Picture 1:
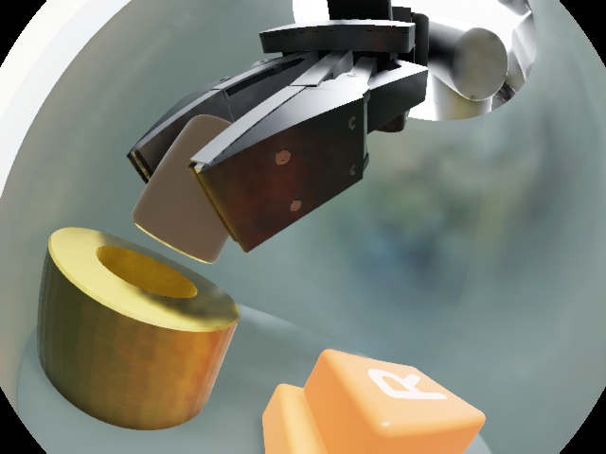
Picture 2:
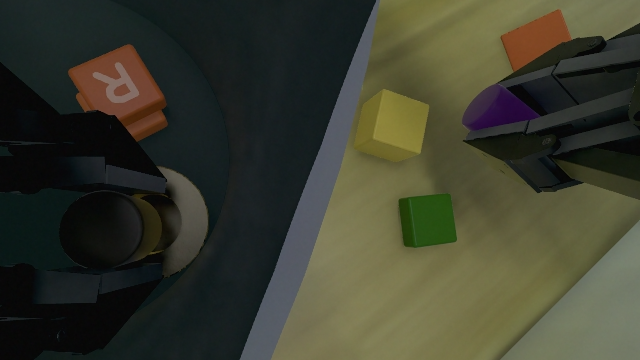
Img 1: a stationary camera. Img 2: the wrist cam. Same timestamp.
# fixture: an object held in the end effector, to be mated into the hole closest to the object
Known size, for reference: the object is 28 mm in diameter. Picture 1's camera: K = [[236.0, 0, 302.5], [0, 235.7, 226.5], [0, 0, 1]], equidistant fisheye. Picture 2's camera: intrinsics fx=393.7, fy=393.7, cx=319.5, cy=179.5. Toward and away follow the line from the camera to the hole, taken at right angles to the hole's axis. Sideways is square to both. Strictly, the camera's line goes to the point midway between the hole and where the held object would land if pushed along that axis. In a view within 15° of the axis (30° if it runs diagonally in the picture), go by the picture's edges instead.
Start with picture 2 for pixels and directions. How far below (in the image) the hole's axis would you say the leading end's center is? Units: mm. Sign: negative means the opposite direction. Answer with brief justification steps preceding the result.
Leading end at [128, 229], hole at [148, 222]
Gap along the axis ≈ 8.2 mm
Pushed straight in, it lands at [131, 229]
Its miss has a component of 6.6 px toward the bottom of the picture
Scale that way ≈ 2.21 px/mm
Offset = 6.6 / 2.21 = 3.0 mm
Answer: 3.0
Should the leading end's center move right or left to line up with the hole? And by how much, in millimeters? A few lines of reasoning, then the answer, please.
Leading end at [128, 229], hole at [148, 222]
Gap along the axis ≈ 8.2 mm
Pushed straight in, it lands at [131, 229]
Its miss has a component of 16.3 px left
Scale that way ≈ 2.38 px/mm
Offset = 16.3 / 2.38 = 6.8 mm
Answer: right, 6.8 mm
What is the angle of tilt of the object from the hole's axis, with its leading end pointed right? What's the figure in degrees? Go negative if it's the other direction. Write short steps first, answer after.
Leading end at [128, 229]
30 mm back along its center line: [104, 229]
If it were straight, that would be at [112, 230]
The difference has a component of 8.0 px left
At about 3.08 px/mm, that's 8.0 / 3.08 = 2.6 mm
Its back end leans asin(2.6 / 30) = 5° that way, so its leading end points right
Answer: 5
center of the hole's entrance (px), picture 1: [147, 270]
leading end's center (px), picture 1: [171, 242]
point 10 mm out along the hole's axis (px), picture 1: [160, 234]
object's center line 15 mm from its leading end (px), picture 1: [196, 195]
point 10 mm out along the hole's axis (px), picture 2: [145, 222]
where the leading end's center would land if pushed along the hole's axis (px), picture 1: [161, 269]
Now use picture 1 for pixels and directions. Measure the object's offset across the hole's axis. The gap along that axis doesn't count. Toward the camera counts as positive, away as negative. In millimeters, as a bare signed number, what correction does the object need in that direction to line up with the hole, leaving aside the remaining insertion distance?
6.5
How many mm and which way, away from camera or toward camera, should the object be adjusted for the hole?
6.5 mm toward the camera.
